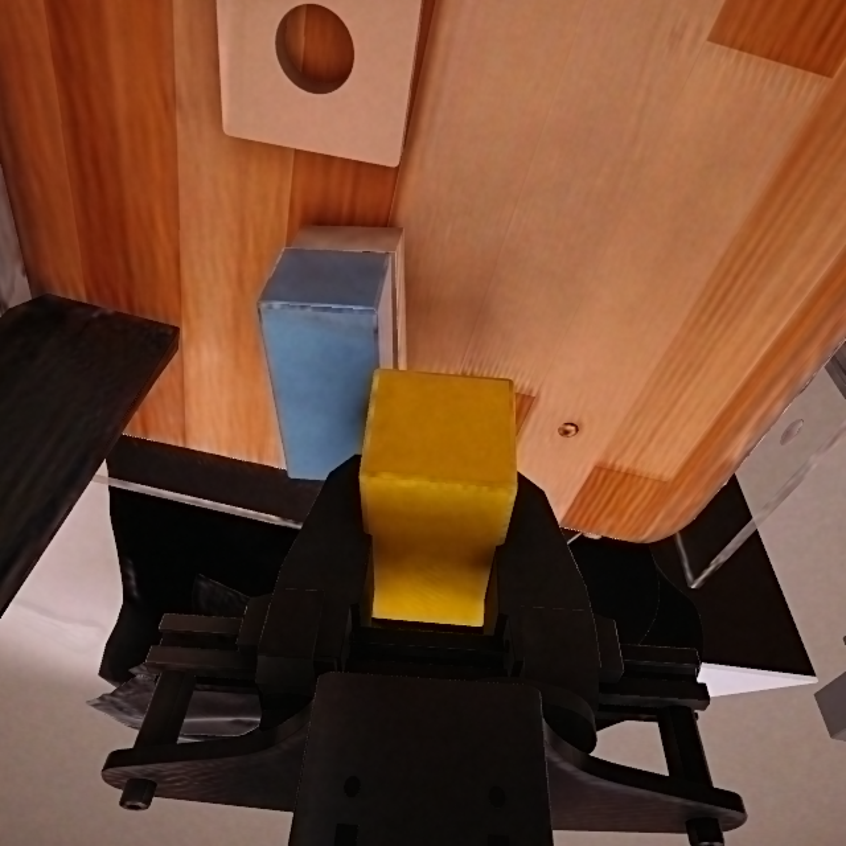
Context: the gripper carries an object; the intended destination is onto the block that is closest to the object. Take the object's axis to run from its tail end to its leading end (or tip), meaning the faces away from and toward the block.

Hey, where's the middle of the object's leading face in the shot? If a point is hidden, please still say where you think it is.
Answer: (437, 459)

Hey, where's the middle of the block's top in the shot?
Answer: (326, 405)

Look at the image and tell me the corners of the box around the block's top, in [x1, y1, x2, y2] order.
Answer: [253, 302, 384, 486]

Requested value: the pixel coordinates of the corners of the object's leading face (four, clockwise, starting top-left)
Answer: (374, 364), (515, 374), (485, 530), (380, 521)

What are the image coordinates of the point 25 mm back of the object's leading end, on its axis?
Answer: (431, 551)

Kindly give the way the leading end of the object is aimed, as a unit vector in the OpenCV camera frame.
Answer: [0.07, -0.75, 0.66]

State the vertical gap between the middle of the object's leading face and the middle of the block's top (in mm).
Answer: 16 mm

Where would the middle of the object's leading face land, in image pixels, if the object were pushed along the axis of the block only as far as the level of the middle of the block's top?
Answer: (441, 414)

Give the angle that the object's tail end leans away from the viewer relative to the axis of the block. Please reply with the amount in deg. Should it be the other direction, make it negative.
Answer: +6

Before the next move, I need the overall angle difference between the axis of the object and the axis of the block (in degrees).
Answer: 7°
